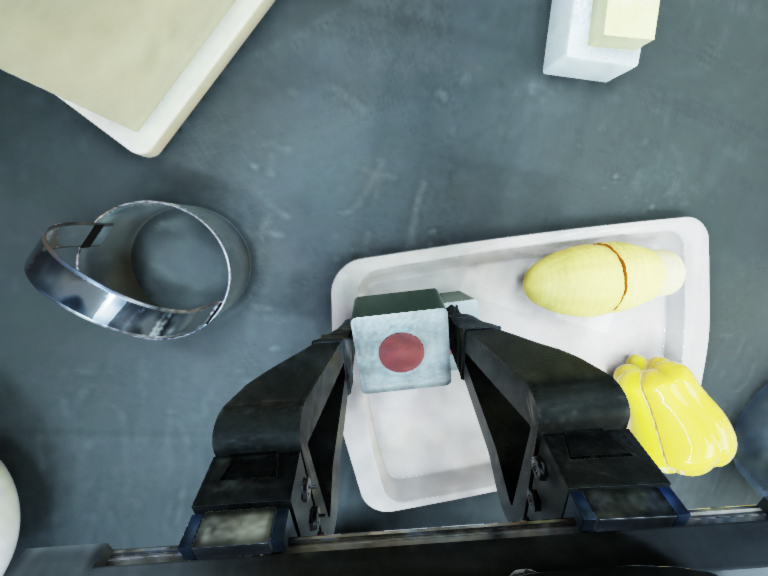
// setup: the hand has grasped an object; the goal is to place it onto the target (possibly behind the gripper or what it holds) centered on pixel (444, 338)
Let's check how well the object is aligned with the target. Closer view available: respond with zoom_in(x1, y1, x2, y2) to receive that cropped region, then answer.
zoom_in(250, 160, 580, 490)
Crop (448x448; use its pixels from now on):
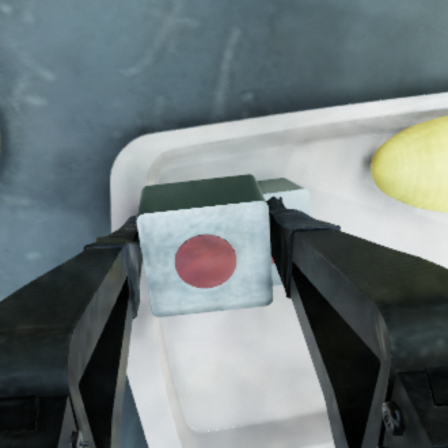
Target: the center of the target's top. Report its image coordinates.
(264, 242)
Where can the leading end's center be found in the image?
(202, 227)
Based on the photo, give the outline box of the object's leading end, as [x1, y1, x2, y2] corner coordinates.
[140, 172, 260, 278]
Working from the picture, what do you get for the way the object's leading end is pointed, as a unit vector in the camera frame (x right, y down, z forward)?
[-0.02, -0.36, 0.93]
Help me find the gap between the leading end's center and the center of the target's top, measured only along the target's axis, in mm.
6.0
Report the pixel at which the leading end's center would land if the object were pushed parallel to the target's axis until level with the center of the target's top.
(199, 222)
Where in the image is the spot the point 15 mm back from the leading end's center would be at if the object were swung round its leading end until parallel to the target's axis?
(212, 242)
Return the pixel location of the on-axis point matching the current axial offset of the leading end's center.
(269, 248)
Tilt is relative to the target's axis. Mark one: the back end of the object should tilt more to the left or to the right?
right
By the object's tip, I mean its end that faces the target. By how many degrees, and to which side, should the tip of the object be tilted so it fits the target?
7° to the left
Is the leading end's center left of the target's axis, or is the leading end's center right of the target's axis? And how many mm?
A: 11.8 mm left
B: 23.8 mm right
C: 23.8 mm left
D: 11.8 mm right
C
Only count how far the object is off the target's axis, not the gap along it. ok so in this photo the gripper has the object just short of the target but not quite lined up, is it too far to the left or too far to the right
too far to the left
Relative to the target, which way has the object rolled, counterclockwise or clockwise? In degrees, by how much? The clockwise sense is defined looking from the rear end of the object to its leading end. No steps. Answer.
2 degrees counterclockwise
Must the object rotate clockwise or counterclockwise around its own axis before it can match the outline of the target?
clockwise
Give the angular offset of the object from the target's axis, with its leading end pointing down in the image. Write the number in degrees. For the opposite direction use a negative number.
-10
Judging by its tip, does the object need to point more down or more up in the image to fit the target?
down
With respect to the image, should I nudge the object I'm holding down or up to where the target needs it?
down
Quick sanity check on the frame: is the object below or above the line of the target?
Above
